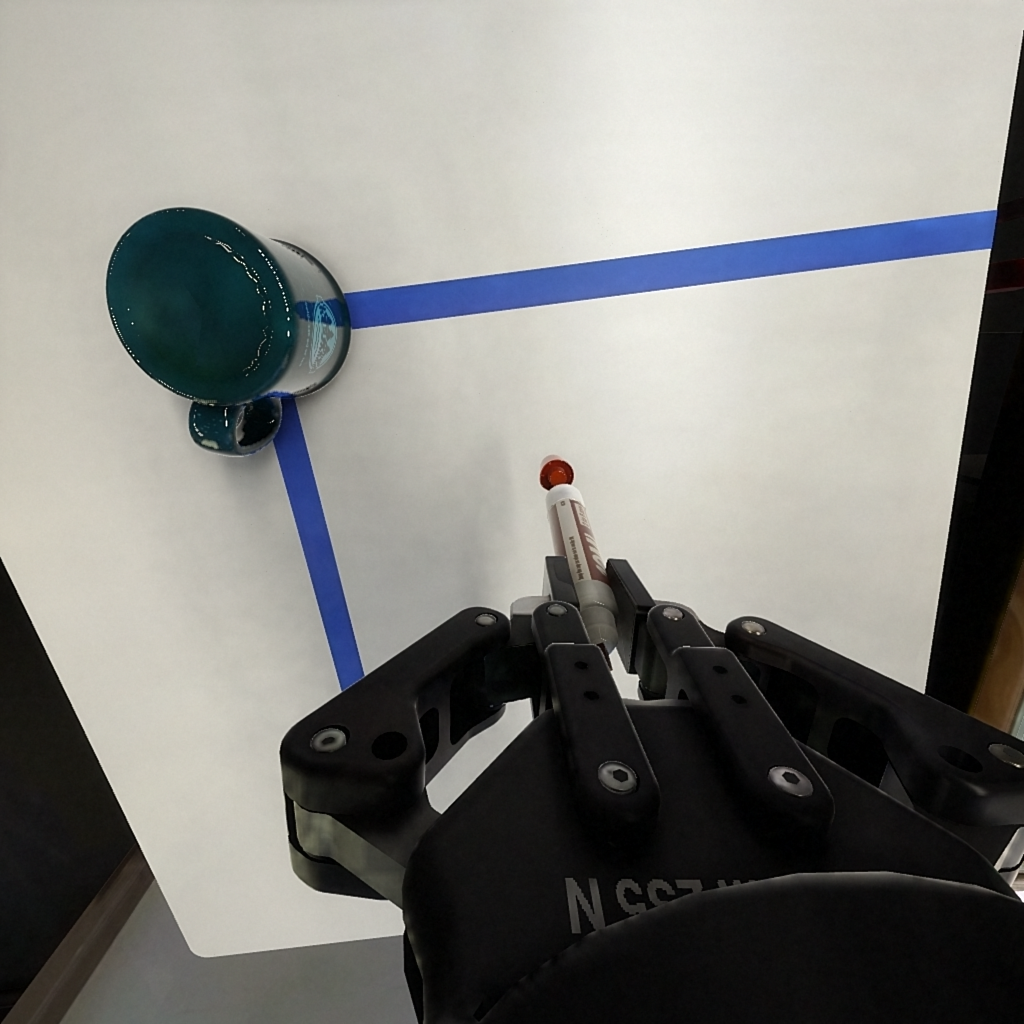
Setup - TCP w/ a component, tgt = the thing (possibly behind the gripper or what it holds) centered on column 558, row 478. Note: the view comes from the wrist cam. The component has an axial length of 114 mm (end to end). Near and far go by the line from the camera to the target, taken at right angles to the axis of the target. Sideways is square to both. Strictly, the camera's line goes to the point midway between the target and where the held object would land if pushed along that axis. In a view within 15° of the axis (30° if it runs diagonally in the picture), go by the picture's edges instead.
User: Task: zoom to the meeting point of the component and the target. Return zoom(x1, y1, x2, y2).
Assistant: zoom(520, 460, 620, 560)
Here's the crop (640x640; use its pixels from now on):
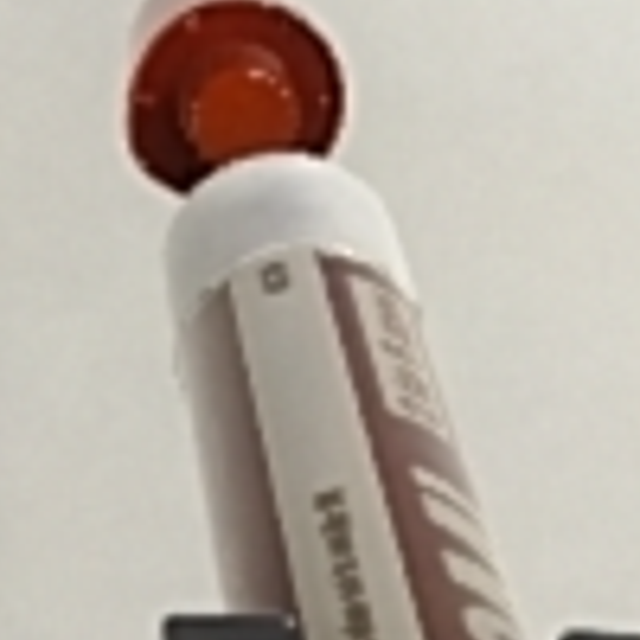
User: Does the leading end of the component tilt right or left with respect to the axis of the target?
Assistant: right
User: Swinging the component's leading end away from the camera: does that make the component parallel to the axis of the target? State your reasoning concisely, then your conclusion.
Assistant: If it were straight, the component would be seen about 18° from end-on
It's seen about 25° from end-on
Its tail end leans 25 - 18 = 7° away from the camera, so its leading end points towards the camera
Final answer: yes
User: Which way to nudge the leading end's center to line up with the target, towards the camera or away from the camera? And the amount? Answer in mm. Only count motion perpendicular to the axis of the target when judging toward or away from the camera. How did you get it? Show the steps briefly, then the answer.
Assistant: Leading end at (277, 262), target at (244, 120)
Gap along the axis ≈ 23.4 mm
Pushed straight on, it lands at (243, 181)
Its miss has a component of 55.4 px away from the camera
Scale that way ≈ 11.77 px/mm
Offset = 55.4 / 11.77 = 4.7 mm
Final answer: towards, 4.7 mm
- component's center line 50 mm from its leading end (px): (363, 600)
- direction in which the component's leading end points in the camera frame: [-0.01, -0.43, 0.90]
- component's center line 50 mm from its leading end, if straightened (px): (377, 498)
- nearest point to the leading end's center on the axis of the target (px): (279, 195)
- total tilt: 8°
